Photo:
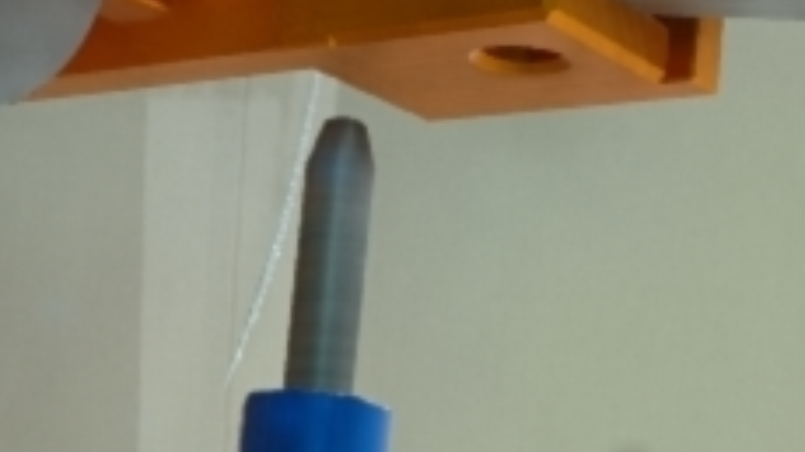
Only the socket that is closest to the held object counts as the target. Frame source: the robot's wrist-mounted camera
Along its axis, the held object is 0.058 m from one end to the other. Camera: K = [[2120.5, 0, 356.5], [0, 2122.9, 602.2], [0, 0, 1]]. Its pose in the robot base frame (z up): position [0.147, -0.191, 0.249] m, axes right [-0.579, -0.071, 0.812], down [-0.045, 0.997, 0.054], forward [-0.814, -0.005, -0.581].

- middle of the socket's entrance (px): (520, 59)
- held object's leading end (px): (345, 122)
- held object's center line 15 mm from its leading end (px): (327, 295)
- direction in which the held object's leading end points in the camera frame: [0.10, -0.99, 0.11]
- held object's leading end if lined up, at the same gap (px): (516, 102)
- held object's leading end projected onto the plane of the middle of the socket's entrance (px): (348, 82)
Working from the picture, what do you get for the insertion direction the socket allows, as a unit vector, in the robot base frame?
[-0.01, -1.00, 0.02]
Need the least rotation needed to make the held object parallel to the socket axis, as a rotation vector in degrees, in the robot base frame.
[-3, 0, 5]
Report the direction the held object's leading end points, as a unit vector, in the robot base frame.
[-0.10, -0.99, -0.04]
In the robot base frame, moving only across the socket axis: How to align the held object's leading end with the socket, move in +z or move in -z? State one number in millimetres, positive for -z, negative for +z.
-18.2
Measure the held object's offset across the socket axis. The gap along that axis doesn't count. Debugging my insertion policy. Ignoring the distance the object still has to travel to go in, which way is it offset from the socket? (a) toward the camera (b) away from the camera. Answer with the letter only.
b
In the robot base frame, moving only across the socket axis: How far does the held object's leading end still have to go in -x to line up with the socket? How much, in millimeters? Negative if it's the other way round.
-2.1
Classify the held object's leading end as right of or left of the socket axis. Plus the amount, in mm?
13.8 mm left
